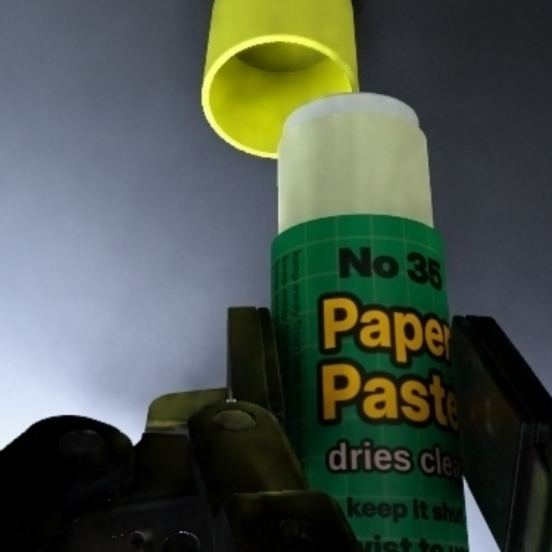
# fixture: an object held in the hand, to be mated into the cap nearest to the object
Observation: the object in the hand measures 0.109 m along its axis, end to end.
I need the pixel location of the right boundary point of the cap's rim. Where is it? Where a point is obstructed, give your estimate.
[352, 98]
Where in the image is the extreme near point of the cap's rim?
[277, 41]
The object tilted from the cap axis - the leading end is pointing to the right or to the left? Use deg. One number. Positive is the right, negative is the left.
-1
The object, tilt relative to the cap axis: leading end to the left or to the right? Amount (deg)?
1 degree left
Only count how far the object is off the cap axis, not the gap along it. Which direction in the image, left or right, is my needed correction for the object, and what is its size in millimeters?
Left, 13.2 mm
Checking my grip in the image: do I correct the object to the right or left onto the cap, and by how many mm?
Left, 13.2 mm
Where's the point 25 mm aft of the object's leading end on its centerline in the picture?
[355, 249]
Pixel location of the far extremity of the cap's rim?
[282, 153]
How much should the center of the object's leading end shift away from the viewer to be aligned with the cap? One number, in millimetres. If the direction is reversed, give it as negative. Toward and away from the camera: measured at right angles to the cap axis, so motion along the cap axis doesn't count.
0.5
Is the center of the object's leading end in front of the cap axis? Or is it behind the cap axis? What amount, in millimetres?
0.5 mm in front
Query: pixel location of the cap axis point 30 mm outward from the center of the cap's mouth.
[277, 209]
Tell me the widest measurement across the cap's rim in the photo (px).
143
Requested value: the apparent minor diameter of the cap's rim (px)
110
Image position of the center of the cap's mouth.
[279, 100]
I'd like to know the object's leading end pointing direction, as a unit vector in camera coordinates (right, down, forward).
[0.03, -0.91, 0.41]
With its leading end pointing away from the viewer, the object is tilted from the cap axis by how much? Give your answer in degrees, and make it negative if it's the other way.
-21
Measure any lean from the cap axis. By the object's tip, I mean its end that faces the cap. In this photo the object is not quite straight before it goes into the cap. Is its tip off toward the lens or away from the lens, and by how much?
Toward the lens, 21°
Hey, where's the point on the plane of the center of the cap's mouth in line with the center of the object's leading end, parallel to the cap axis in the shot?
[348, 96]
